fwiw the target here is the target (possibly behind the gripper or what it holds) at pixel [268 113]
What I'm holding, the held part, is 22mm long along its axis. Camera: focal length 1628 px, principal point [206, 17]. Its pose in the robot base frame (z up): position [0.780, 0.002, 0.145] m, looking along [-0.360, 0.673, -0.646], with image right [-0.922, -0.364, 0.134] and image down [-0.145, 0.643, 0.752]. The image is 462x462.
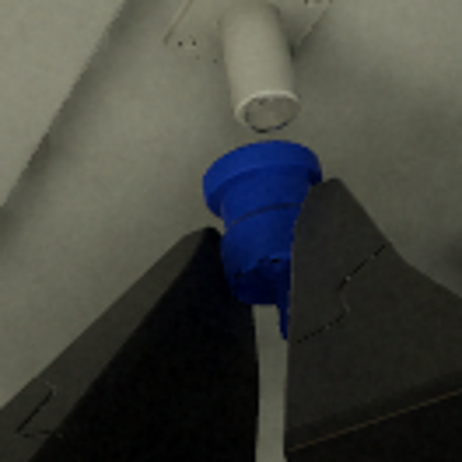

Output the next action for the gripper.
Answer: Swing the held part's back end 5° towards the camera, pivoting on its leading end. Move the held part 2 mm right. Then push it straight on.
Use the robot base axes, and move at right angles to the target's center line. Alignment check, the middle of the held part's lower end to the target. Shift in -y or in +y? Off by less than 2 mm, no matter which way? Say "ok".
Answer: ok
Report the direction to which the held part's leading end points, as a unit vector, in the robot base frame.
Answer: [0.08, -0.06, -0.99]
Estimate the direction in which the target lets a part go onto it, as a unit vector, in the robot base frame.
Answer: [0.00, 0.00, -1.00]
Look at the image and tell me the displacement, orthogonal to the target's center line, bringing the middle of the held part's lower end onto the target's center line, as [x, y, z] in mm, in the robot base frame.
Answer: [-2.0, -1.5, 0.0]
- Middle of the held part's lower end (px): [259, 170]
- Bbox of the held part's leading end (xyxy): [200, 138, 318, 201]
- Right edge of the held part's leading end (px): [318, 157]
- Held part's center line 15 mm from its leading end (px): [285, 281]
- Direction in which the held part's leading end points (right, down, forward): [-0.18, -0.80, 0.57]
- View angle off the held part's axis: 61°
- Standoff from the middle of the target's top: 8 mm
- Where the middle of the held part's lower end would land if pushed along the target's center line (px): [249, 118]
